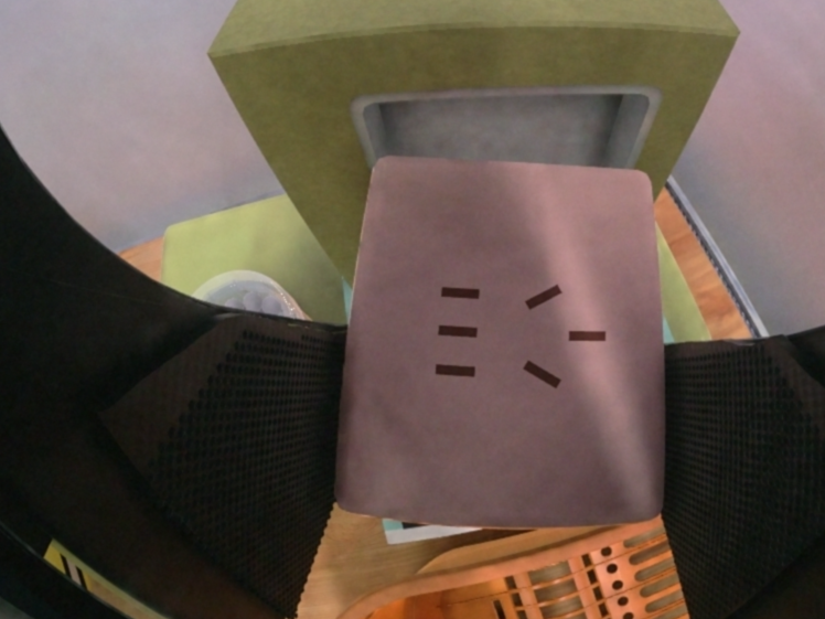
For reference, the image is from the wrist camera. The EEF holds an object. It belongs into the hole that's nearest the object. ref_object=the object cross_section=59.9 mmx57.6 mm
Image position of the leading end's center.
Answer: [507, 212]

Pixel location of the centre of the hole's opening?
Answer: [505, 180]

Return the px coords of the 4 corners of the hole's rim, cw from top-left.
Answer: [359, 103], [653, 93], [599, 229], [403, 240]

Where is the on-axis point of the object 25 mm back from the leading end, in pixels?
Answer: [504, 306]

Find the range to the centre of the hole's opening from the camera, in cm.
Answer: 11.9 cm

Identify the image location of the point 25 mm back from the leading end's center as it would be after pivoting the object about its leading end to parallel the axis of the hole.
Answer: [516, 302]

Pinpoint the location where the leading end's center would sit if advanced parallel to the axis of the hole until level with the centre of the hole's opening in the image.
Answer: [505, 187]

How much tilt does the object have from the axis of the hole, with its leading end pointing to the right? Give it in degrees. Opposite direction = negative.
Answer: 7

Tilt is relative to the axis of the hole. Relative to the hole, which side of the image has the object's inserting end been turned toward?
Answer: Right

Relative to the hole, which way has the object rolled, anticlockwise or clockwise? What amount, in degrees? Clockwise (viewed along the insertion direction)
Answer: 1° clockwise

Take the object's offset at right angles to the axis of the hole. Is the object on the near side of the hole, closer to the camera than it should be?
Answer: No

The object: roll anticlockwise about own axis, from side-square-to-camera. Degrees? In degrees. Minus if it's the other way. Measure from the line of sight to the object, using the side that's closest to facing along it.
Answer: -2

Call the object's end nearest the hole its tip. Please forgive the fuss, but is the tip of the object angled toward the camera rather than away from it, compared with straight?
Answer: Yes

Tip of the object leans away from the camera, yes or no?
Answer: No
